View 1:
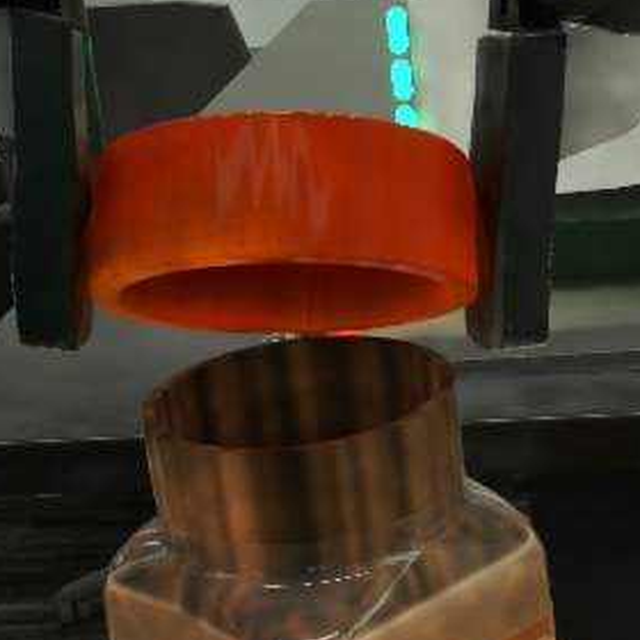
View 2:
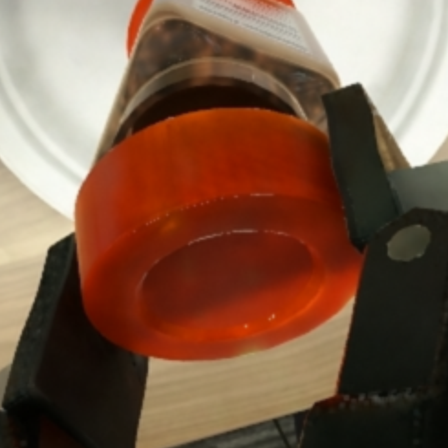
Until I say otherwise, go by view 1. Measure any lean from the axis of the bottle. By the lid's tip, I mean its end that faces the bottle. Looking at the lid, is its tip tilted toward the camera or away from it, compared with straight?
toward
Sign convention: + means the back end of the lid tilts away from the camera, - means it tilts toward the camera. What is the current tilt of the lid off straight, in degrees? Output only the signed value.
+29.2
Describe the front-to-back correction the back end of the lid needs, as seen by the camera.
Leaning toward the camera
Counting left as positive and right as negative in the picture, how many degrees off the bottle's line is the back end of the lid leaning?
-6.6°
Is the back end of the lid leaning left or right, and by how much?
Right, 6.6°
